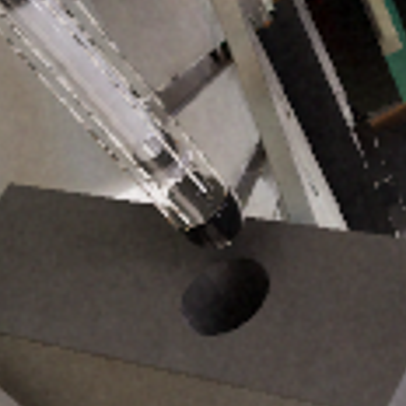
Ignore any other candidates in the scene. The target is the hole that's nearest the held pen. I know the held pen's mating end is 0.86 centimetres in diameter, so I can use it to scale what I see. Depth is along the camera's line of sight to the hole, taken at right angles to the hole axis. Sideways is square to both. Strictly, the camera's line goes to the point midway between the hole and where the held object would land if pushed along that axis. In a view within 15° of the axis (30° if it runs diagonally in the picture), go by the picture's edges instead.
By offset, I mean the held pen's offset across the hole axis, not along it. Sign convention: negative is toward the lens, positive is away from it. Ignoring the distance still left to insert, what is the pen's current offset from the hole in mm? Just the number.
8.9
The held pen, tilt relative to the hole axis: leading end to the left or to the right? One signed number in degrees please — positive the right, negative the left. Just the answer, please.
5
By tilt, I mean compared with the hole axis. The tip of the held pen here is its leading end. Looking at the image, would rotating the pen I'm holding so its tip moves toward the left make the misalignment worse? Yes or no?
No
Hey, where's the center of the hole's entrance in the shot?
x=224, y=295
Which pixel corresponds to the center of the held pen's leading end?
x=220, y=228
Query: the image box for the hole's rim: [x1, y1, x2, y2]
[180, 257, 268, 335]
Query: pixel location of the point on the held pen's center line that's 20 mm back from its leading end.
x=121, y=112
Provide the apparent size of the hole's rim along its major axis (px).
98 px
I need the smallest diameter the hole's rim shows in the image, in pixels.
66 px
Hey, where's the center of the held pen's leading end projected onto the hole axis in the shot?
x=217, y=286
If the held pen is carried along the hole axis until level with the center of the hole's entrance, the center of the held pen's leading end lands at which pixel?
x=227, y=237
